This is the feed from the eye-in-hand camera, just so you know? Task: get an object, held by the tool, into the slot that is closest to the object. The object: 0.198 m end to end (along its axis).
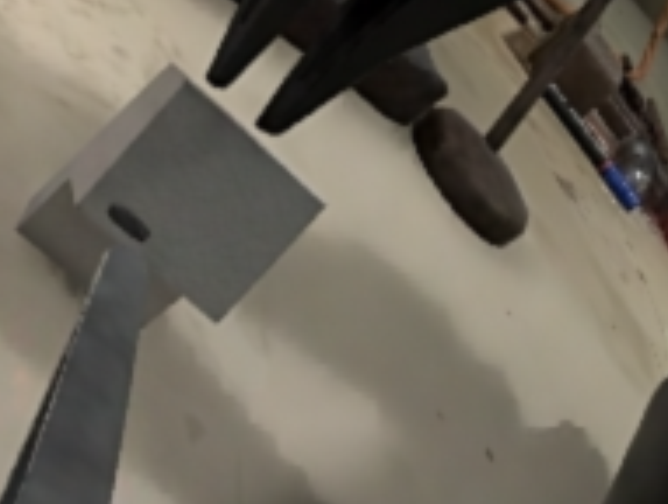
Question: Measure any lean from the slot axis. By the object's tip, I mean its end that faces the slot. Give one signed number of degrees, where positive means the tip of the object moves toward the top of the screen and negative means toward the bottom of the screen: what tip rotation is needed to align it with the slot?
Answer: -7
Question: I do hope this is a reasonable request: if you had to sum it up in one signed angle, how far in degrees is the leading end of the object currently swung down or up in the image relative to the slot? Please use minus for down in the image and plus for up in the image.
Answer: +7°
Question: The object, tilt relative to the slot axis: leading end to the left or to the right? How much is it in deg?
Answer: 11 degrees right
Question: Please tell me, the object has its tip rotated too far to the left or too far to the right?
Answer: Too far to the right.
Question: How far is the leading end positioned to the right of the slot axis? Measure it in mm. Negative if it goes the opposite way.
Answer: -3
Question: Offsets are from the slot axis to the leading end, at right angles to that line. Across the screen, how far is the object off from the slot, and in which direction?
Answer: 3 mm to the left
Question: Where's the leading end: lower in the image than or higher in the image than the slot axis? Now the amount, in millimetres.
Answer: 0 mm
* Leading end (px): [129, 257]
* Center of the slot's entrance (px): [128, 222]
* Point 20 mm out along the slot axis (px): [135, 244]
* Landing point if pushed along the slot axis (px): [118, 220]
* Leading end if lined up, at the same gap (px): [140, 259]
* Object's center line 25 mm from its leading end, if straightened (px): [139, 292]
